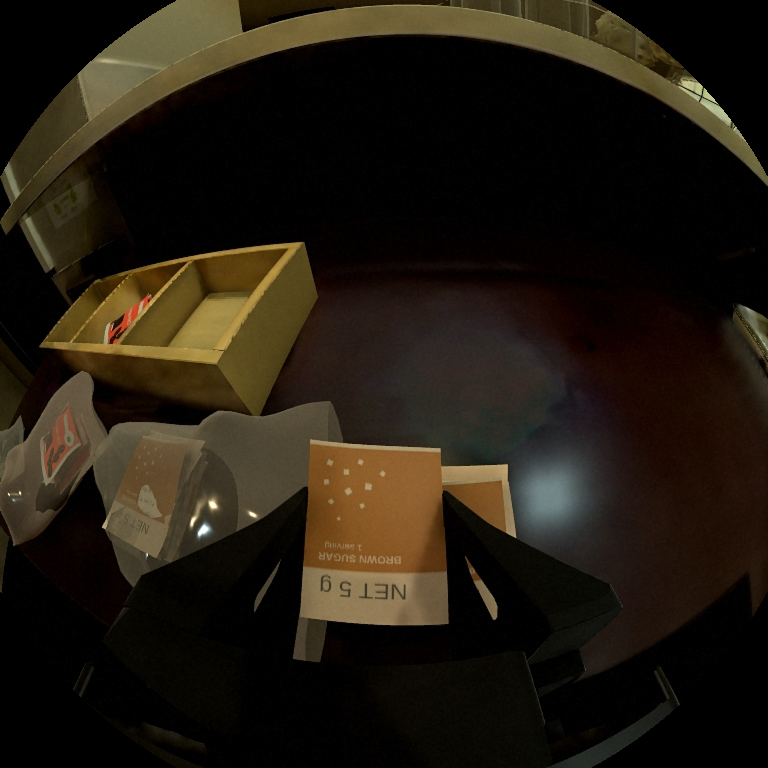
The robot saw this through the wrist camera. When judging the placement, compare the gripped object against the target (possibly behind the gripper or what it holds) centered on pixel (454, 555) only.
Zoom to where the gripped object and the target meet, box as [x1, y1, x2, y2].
[230, 260, 650, 680]
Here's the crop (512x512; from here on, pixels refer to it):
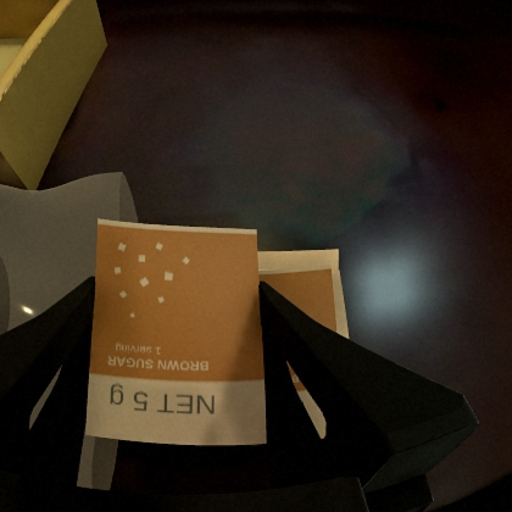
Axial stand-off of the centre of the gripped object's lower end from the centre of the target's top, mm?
Can't tell exactly when looking along the axis: about 12 to 26 mm. A side view would help.
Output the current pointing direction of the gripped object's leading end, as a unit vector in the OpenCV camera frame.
[-0.02, 0.56, 0.83]
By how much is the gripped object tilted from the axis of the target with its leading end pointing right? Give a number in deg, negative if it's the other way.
-5
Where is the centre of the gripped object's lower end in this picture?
(187, 334)
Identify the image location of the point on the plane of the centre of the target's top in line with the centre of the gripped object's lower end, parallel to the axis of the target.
(191, 343)
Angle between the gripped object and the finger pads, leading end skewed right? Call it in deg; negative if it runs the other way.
2
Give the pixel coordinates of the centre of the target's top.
(274, 359)
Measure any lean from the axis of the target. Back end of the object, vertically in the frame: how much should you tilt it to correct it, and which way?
4°, up
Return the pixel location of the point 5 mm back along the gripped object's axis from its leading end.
(188, 332)
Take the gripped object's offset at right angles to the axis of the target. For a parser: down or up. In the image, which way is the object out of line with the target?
up
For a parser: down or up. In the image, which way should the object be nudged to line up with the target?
down
